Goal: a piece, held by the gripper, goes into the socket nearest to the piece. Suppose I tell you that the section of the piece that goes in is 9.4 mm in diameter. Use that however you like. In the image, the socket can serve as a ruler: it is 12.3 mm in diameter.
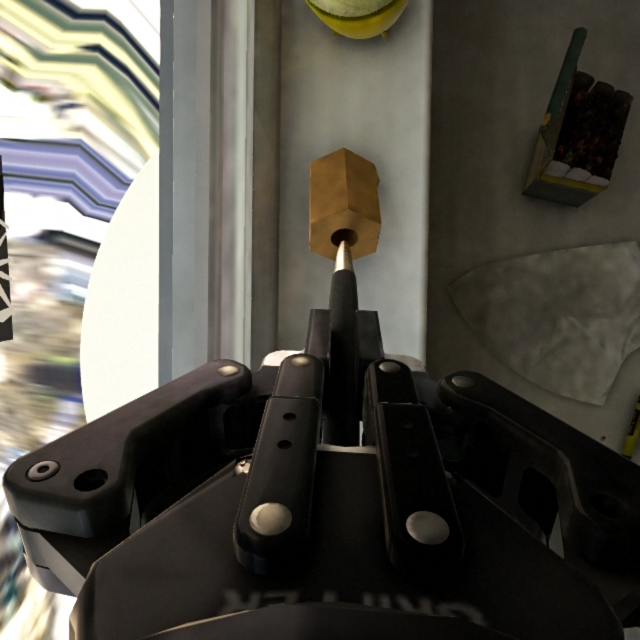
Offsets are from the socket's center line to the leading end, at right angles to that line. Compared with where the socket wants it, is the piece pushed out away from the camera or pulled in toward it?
Pulled in

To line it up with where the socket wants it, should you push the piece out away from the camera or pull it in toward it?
Push out

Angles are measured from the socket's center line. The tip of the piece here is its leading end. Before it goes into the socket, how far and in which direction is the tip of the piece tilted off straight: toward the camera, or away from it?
10.1° away from the camera

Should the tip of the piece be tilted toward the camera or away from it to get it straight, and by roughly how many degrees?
Toward the camera, 10.1°

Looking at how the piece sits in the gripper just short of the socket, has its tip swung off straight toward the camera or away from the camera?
Its tip has swung 10.1° away from the camera.

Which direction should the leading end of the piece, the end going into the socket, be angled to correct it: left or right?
left
